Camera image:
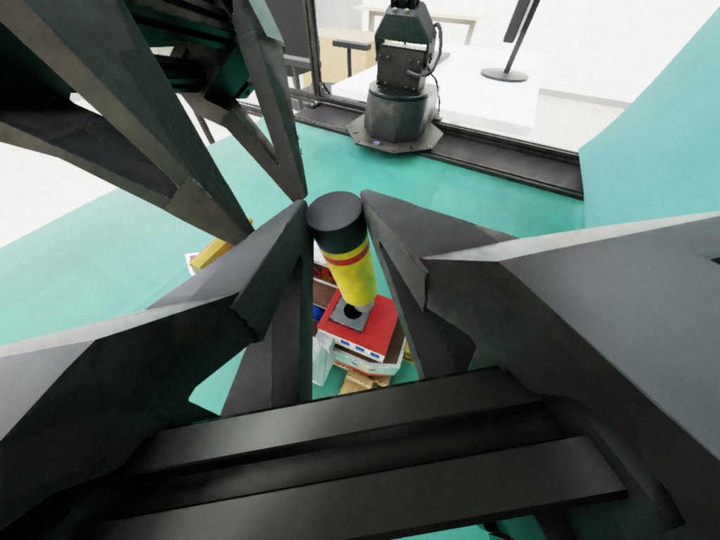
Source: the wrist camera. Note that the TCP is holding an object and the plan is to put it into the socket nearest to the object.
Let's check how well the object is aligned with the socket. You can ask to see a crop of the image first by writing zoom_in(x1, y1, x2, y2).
zoom_in(310, 240, 410, 340)
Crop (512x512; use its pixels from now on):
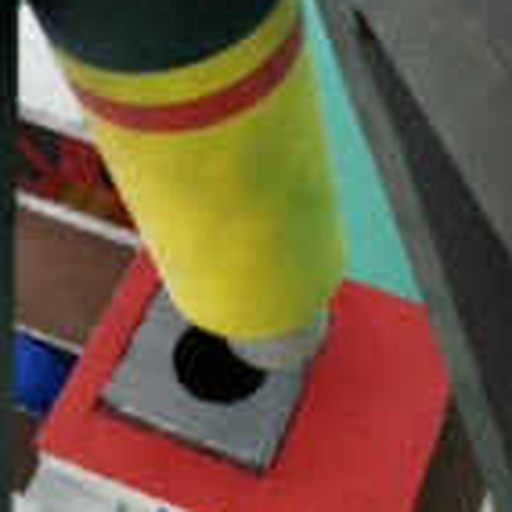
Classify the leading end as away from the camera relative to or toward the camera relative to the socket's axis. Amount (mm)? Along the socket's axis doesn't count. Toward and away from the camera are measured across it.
4.8 mm toward
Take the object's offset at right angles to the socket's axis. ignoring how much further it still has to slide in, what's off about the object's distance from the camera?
it's too close
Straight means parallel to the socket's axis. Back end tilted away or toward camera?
toward
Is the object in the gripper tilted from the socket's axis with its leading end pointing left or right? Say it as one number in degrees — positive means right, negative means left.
10
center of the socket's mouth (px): [221, 358]
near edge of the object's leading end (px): [278, 374]
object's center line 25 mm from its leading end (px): [249, 238]
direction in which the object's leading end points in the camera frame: [0.16, 0.56, 0.82]
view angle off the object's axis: 26°
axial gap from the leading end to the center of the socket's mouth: 19.8 mm
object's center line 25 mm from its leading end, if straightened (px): [288, 231]
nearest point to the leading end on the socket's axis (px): [221, 295]
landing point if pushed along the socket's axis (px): [273, 391]
